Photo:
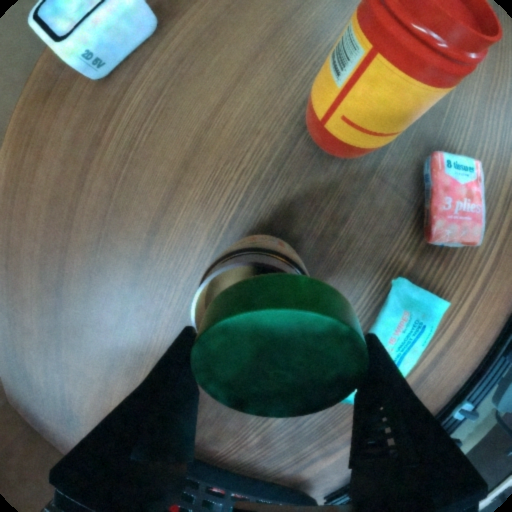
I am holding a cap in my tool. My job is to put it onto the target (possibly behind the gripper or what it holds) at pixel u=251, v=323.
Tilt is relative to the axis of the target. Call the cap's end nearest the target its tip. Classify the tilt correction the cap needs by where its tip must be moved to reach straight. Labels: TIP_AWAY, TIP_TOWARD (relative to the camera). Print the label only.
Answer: TIP_AWAY
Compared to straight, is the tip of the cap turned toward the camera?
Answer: Yes
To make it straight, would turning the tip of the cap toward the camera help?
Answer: No
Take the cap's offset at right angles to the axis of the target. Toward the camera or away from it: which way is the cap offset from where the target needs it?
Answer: Away
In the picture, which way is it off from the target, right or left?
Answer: right
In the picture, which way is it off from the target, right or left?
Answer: right
